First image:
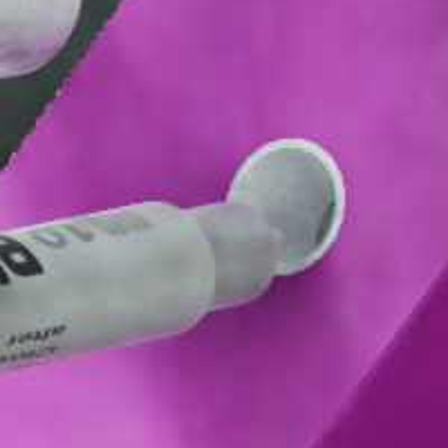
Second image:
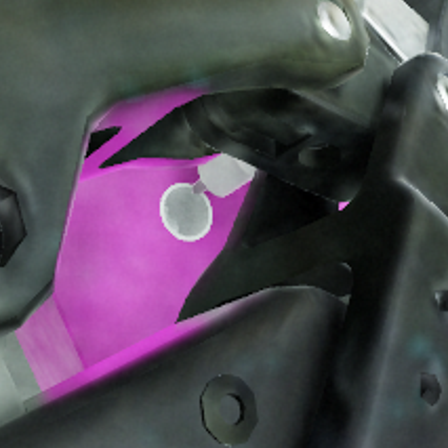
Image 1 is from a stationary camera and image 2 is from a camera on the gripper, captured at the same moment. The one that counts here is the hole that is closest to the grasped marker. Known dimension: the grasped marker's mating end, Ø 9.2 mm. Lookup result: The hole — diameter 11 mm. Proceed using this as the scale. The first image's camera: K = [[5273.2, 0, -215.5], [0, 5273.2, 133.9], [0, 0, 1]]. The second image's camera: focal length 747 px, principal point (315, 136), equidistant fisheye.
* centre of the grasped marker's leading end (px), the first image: (280, 243)
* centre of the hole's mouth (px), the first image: (284, 206)
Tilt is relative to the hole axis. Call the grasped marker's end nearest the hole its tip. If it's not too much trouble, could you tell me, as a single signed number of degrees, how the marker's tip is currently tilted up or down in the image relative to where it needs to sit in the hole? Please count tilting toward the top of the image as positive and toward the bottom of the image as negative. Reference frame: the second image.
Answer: -6°
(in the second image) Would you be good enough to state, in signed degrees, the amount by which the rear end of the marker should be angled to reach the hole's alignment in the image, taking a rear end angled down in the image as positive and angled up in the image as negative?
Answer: +6°
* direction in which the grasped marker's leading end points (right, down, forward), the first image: [0.66, -0.11, 0.74]
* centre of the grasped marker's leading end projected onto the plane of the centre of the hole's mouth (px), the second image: (188, 193)
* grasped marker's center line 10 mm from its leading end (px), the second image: (224, 170)
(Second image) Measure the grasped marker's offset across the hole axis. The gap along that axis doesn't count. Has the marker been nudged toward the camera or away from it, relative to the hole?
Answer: Away from it
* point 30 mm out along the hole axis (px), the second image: (265, 174)
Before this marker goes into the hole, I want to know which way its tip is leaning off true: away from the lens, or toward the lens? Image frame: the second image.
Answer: Toward the lens
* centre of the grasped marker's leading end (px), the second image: (193, 191)
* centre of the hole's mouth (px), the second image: (186, 211)
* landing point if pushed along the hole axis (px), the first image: (293, 247)
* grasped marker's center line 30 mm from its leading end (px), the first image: (75, 285)
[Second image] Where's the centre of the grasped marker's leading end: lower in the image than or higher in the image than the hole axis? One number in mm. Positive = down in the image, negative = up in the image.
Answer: -3.2
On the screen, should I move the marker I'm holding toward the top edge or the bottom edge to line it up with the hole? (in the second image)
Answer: bottom
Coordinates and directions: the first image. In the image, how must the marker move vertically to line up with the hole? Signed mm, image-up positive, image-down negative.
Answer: +3.2 mm
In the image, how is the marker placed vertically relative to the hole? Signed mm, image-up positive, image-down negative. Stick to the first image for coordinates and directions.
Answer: -3.2 mm
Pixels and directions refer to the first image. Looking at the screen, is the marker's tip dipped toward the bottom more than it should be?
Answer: No
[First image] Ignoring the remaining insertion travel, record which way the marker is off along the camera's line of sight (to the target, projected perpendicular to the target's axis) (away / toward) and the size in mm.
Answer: Toward, 2.4 mm
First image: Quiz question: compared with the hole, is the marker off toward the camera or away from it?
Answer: Toward it
